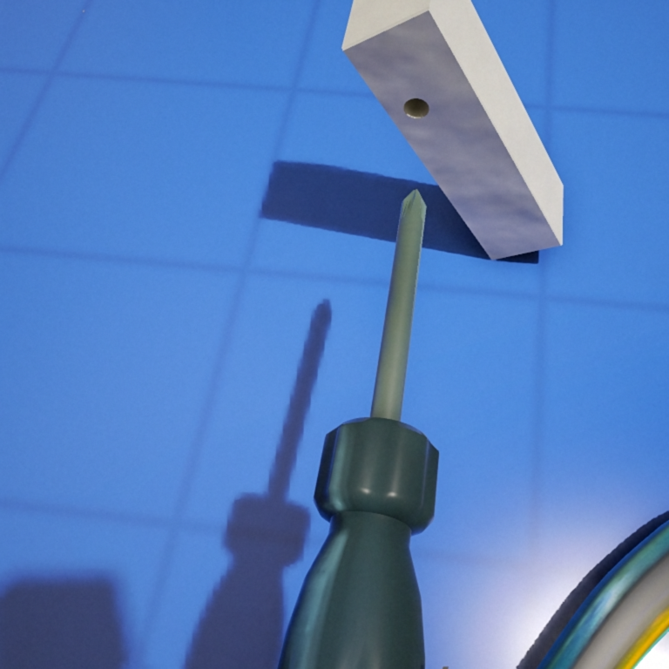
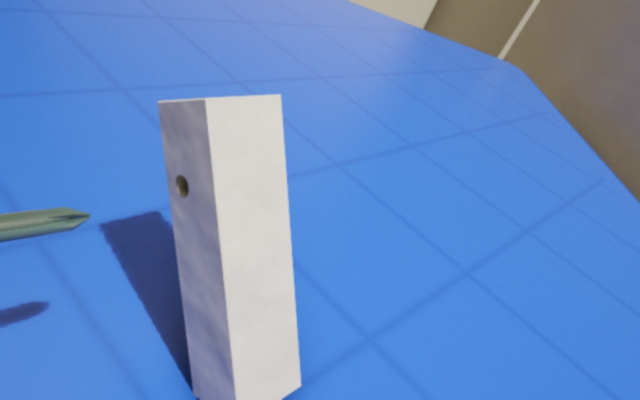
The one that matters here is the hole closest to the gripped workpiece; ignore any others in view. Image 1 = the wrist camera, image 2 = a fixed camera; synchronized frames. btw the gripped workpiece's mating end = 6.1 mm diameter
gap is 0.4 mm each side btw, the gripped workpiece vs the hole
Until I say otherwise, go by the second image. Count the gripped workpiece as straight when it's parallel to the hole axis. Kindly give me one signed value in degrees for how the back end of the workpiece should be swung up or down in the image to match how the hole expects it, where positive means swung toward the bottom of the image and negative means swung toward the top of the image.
+4°
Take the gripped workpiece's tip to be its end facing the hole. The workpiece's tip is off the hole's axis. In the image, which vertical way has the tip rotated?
Down
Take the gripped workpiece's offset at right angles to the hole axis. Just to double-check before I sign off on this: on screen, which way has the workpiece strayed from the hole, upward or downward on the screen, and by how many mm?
Downward, 2.7 mm
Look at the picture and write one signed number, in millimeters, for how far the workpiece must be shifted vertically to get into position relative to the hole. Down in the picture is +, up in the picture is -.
-2.7 mm
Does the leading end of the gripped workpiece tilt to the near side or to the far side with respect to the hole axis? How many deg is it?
5° to the far side
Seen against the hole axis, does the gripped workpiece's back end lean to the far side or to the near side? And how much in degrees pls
5° to the near side
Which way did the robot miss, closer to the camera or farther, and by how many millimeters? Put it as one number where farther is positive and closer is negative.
-1.8 mm
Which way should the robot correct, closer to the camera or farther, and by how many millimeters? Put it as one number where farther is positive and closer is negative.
+1.8 mm
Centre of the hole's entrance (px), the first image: (416, 108)
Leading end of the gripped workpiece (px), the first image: (415, 191)
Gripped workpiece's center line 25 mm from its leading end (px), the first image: (405, 266)
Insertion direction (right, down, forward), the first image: [0.17, -0.87, 0.46]
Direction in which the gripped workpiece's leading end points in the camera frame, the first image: [0.16, -0.82, 0.55]
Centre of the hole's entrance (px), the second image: (181, 186)
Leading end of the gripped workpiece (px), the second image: (89, 215)
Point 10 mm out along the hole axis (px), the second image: (150, 192)
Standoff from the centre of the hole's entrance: 28.0 mm
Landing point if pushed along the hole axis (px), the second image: (187, 194)
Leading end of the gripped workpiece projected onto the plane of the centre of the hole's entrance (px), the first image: (427, 111)
